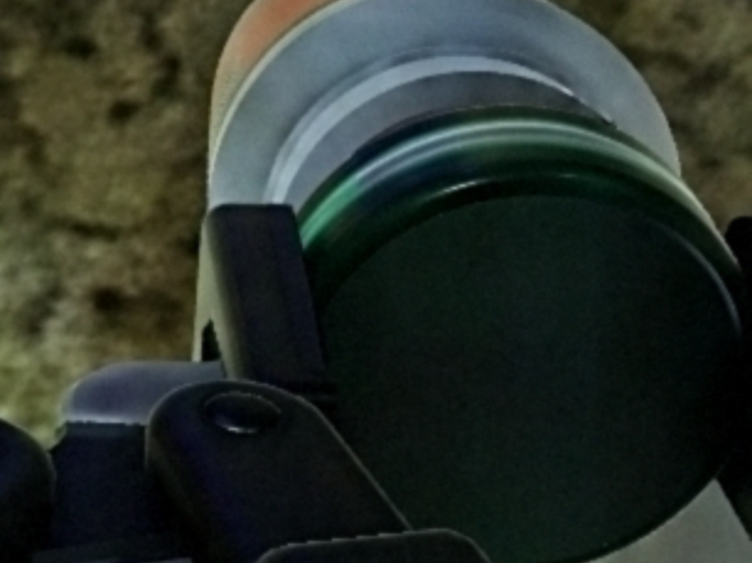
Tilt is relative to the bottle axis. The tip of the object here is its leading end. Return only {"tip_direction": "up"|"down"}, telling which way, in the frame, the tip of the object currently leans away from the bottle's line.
{"tip_direction": "up"}
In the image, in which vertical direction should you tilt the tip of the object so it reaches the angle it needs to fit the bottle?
Down
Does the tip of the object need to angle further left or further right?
Further right
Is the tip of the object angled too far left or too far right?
Too far left
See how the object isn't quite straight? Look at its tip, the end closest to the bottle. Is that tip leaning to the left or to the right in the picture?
Left
